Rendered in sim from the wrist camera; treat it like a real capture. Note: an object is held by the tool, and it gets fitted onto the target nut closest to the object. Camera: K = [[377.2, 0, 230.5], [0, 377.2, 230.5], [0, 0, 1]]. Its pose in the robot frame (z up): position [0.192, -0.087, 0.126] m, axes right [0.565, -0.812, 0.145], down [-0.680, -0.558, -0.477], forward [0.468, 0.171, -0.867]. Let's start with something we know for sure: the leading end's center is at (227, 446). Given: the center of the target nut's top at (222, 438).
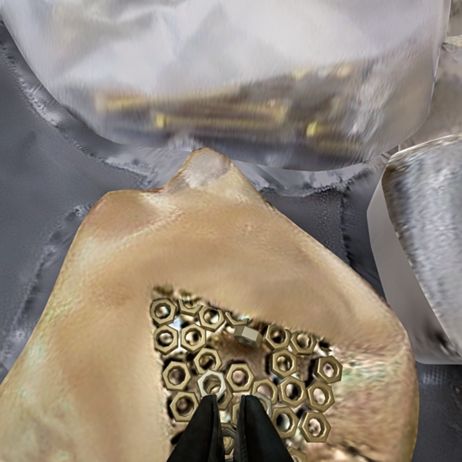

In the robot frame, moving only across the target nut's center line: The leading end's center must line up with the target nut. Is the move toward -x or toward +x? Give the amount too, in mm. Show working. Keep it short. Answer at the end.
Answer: Move to the right ≈ 0.1 mm, along [0.57, -0.82, 0.00]
Move toward the bottom of the picture ≈ -1.8 mm, along [-0.82, -0.57, 0.00]
x: 0.1 × 0.57 + -1.8 × -0.82 = 1.5 mm
Answer: +x, 1.5 mm
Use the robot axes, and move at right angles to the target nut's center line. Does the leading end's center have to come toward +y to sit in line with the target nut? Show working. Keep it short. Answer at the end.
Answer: Move to the right ≈ 0.1 mm, along [0.57, -0.82, 0.00]
Move toward the bottom of the picture ≈ -1.8 mm, along [-0.82, -0.57, 0.00]
y: 0.1 × -0.82 + -1.8 × -0.57 = 0.9 mm
Answer: yes
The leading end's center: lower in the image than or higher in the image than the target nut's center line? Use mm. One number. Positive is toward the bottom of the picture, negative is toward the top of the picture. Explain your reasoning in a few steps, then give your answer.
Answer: Leading end at (227, 446), target nut at (222, 438)
Gap along the axis ≈ 10.2 mm
Pushed straight on, it lands at (222, 445)
Its miss has a component of 7.3 px toward the bottom of the picture
Scale that way ≈ 4.13 px/mm
Offset = 7.3 / 4.13 = 1.8 mm
Answer: 1.8
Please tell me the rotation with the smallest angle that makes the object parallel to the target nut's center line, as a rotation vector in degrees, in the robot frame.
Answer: [5, 8, 0]
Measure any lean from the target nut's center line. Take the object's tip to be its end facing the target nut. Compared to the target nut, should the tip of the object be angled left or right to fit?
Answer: Left.
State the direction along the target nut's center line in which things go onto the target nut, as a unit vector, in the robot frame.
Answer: [0.00, 0.00, -1.00]
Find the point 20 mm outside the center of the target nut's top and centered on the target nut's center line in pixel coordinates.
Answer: (233, 438)
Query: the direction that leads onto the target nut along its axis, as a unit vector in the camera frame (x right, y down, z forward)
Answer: [-0.14, 0.48, 0.87]
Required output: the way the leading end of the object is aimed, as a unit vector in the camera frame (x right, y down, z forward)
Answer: [0.00, 0.43, 0.91]
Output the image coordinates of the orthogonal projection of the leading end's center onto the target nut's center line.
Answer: (227, 438)
